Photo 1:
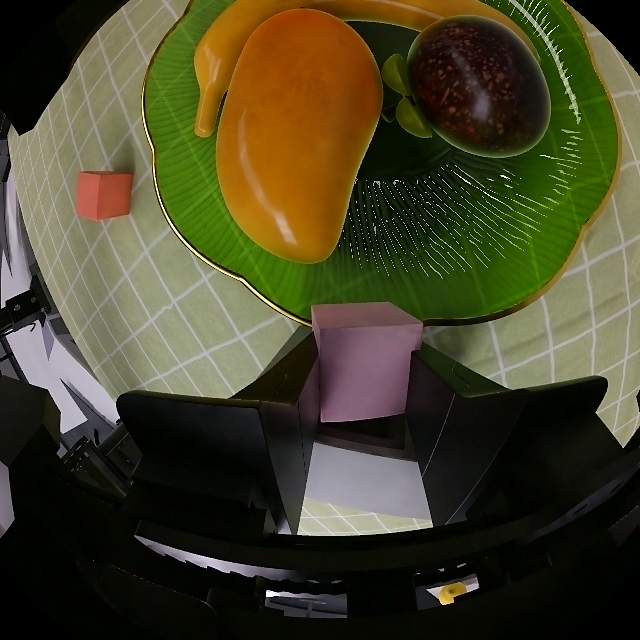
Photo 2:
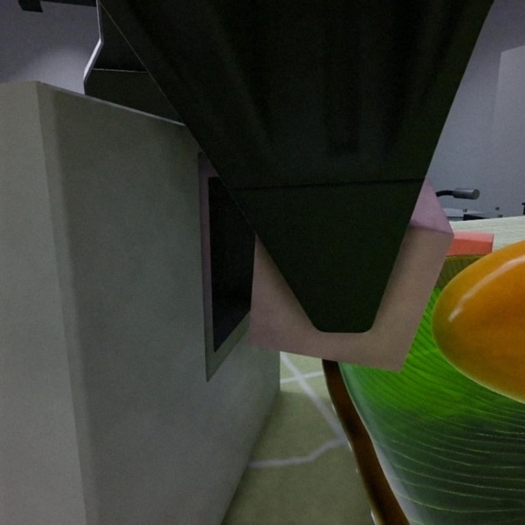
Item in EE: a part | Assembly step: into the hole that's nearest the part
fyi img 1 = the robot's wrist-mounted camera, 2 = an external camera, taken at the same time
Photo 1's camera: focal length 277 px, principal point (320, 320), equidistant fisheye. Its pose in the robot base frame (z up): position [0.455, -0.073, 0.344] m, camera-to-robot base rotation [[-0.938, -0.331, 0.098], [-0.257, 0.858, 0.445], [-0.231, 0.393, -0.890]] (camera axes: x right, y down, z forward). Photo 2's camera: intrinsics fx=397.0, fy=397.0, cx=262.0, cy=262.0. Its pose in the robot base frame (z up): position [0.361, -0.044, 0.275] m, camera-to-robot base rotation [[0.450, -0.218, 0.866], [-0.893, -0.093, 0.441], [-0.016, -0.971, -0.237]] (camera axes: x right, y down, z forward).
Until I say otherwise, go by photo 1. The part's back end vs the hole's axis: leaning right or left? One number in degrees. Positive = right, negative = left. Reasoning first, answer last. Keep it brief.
Leading end at (358, 395)
30 mm back along its center line: (360, 322)
If it were straight, that would be at (369, 327)
The difference has a component of 10.4 px left
At about 2.83 px/mm, that's 10.4 / 2.83 = 3.7 mm
Its back end leans asin(3.7 / 30) = 7° that way, so its leading end points right
Final answer: -7

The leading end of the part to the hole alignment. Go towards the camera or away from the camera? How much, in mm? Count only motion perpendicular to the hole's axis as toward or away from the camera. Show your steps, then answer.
Photo 1: leading end at (358, 395), hole at (356, 401)
Photo 2: leading end at (263, 241), hole at (238, 253)
Let g be the gap along the axis, d the offset away from photo 1's camera, and s the offset to the right in photo 1
s ≈ 0.3 mm
In photo 1 it looks 2.7 mm out along the axis: 0.76 g + 0.65 d = 2.7
In photo 2 it looks -2.9 mm across the axis (down is positive): 0.97 d + 0.23 s = -2.9
Solving: g = 6.2 mm, d = -3.1 mm
Final answer: 3.1 mm away

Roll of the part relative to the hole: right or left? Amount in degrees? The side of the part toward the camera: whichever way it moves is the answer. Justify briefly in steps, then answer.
Across its leading end, its midline runs from (316, 398) to (397, 391)
Matched to the hole, that would run from (318, 391) to (399, 398)
So it's rolled about 20° right
Final answer: 20° right

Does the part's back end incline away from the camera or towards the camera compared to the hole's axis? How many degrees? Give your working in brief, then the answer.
Leading end at (358, 395)
30 mm back along its center line: (360, 322)
If it were straight, that would be at (369, 327)
The difference has a component of 5.0 px away from the camera
At about 1.19 px/mm, that's 5.0 / 1.19 = 4.2 mm
Its back end leans asin(4.2 / 30) = 8° that way, so its leading end points towards the camera
Final answer: 8° away
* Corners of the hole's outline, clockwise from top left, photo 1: (326, 370), (397, 384), (394, 440), (303, 421)
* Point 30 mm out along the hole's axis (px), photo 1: (367, 339)
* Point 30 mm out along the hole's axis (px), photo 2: (369, 258)
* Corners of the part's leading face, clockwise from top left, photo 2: (279, 147), (268, 265), (244, 345), (254, 201)
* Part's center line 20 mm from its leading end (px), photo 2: (349, 255)
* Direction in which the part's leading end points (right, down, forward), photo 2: [-0.98, -0.15, 0.10]
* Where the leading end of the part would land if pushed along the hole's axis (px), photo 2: (237, 241)
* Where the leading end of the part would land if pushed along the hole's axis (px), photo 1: (356, 406)

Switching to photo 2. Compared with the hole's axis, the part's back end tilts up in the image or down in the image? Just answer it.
Down
